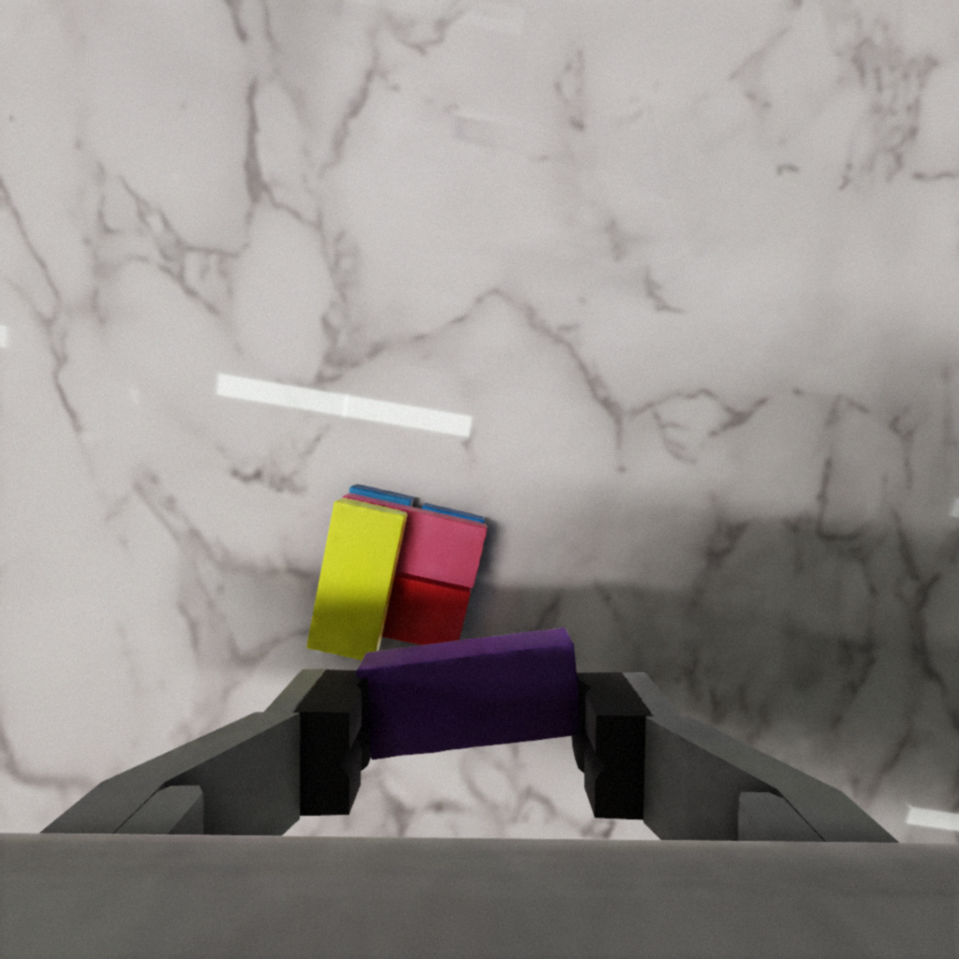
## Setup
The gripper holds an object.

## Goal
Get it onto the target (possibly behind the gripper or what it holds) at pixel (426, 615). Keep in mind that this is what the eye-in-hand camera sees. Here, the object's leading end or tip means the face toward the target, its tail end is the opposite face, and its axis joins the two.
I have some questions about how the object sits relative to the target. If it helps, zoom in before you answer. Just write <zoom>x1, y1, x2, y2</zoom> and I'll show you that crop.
<zoom>340, 520, 630, 810</zoom>
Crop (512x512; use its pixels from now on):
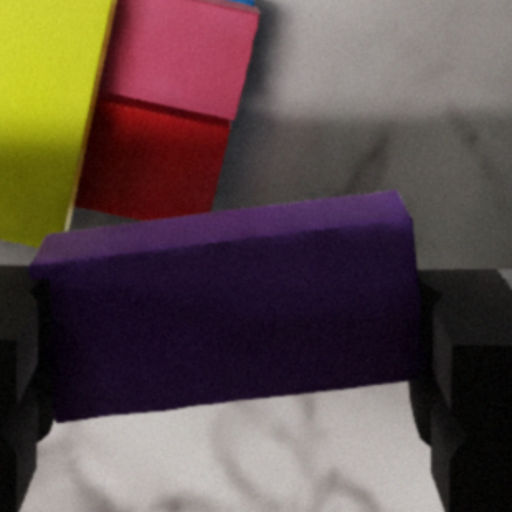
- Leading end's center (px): [231, 285]
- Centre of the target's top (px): [152, 168]
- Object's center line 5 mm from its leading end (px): [230, 312]
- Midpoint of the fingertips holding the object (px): [236, 318]
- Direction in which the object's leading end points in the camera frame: [0.00, -0.10, 0.99]
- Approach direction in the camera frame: [-0.01, -0.10, 0.99]
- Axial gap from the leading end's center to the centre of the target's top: 32.5 mm
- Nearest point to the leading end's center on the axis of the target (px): [119, 288]
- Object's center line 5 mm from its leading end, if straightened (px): [231, 312]
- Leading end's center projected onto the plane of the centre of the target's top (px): [233, 166]
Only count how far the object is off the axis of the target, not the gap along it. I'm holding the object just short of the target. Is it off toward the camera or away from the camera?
It's off toward the camera.
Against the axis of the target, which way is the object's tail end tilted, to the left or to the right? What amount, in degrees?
1 deg left
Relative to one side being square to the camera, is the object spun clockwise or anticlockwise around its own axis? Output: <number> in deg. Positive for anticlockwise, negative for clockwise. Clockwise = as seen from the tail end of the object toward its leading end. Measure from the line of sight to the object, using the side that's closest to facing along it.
9
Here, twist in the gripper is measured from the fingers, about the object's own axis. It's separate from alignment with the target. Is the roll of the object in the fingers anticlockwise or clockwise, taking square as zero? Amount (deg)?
8 deg anticlockwise
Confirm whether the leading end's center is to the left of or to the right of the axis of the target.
Right
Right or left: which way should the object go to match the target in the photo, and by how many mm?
Left, 13.5 mm
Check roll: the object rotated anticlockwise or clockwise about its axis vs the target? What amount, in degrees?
20 deg anticlockwise
